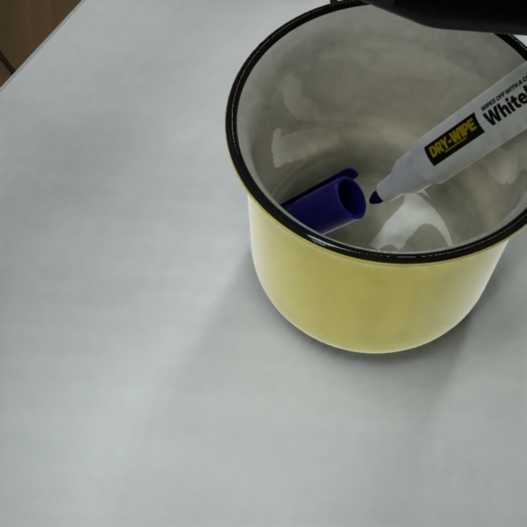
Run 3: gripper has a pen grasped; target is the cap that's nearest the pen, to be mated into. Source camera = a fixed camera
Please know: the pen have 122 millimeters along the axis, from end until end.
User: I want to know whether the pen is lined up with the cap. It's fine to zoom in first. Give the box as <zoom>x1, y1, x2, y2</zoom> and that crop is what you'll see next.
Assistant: <zoom>320, 140, 480, 300</zoom>
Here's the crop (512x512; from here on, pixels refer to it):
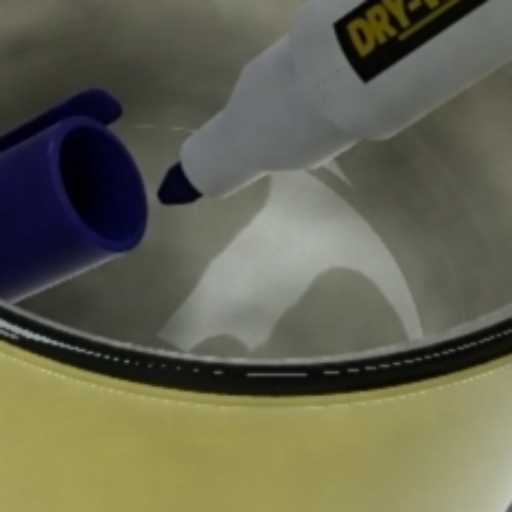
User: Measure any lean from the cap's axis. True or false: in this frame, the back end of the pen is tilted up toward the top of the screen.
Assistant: True
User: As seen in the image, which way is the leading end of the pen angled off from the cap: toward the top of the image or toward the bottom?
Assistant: bottom
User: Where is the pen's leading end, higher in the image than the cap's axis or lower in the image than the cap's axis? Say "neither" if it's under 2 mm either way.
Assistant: lower
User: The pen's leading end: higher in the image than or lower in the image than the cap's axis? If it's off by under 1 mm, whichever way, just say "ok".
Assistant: lower
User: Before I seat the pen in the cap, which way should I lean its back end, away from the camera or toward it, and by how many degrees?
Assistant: Away from the camera, by 7 degrees.
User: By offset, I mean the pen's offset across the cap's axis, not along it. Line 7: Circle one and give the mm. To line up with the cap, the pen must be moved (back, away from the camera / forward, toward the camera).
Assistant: Forward, toward the camera, 0.9 mm
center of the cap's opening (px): (101, 183)
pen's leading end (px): (161, 199)
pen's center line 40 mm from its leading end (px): (436, 9)
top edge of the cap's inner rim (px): (74, 126)
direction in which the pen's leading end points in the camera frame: [-0.52, 0.37, 0.77]
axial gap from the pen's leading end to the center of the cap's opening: 5.4 mm
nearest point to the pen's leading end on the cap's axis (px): (139, 164)
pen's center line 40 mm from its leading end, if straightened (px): (487, 44)
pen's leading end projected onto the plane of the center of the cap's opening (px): (122, 217)
